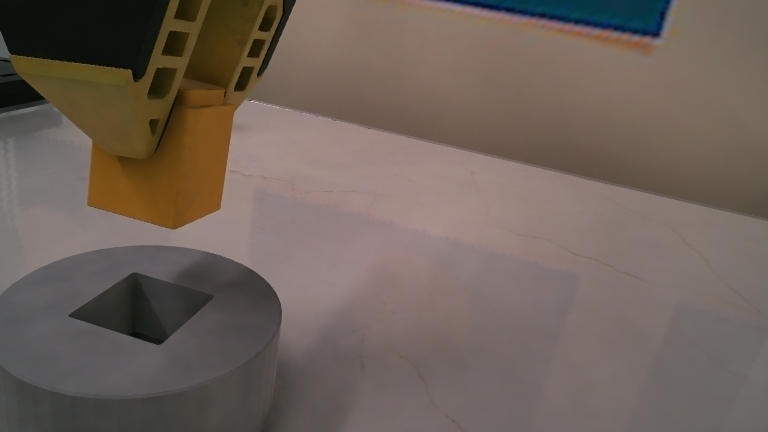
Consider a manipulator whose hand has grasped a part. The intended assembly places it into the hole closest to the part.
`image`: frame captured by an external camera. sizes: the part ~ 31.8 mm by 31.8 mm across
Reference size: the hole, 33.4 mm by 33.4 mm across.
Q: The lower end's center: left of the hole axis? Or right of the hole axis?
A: right
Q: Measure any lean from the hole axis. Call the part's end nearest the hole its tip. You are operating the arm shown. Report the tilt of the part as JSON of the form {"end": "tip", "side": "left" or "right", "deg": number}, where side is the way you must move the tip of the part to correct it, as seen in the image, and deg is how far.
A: {"end": "tip", "side": "right", "deg": 5}
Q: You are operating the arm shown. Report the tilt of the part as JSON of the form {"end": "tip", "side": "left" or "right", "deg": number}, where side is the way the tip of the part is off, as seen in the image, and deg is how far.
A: {"end": "tip", "side": "left", "deg": 5}
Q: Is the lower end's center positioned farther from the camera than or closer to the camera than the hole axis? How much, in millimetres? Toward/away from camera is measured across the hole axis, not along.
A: farther, 16.0 mm
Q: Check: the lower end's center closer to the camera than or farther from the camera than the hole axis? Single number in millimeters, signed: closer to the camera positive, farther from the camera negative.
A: -16.0
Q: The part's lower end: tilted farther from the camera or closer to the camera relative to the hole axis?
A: closer
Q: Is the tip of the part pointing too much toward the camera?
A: Yes
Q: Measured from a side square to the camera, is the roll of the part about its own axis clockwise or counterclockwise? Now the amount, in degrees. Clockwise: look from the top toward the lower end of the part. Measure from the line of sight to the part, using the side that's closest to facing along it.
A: clockwise, 30 degrees
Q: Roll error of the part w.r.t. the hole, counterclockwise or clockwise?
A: counterclockwise
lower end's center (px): (157, 207)
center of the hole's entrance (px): (145, 305)
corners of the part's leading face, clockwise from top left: (84, 205), (143, 187), (221, 209), (174, 230)
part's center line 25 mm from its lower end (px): (165, 135)
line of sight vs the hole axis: 58 degrees
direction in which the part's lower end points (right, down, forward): [-0.21, 0.94, 0.26]
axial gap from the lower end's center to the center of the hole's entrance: 29.1 mm
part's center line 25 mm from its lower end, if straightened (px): (158, 137)
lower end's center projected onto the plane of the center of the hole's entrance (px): (156, 281)
